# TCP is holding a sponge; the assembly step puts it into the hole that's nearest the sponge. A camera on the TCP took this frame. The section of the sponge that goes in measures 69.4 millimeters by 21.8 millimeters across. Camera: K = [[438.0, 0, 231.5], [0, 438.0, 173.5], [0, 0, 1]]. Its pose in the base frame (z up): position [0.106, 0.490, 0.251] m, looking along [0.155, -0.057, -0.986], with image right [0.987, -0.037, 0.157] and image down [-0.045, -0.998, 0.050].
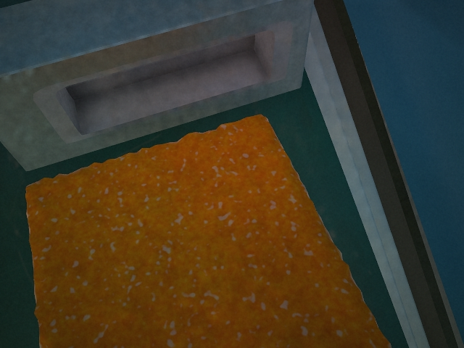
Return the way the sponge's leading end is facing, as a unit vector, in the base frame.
[-0.21, 0.76, -0.62]
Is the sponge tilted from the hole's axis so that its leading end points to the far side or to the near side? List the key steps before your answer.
If it were straight, the sponge would be seen about 57° from end-on
It's seen about 53° from end-on
Its rear end leans 57 - 53 = 4° to the near side, so its leading end points to the far side
=> far side
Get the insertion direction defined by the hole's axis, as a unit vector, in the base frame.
[-0.22, 0.79, -0.57]
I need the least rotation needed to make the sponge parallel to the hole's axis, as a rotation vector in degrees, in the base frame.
[3, 1, 0]
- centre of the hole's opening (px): [173, 83]
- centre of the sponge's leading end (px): [155, 165]
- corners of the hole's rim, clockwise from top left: [52, 90], [275, 27], [272, 78], [79, 136]
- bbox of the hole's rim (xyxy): [52, 27, 275, 136]
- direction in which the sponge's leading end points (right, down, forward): [-0.33, -0.78, 0.54]
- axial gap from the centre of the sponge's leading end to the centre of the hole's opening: 28.5 mm
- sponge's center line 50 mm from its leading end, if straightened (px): [209, 332]
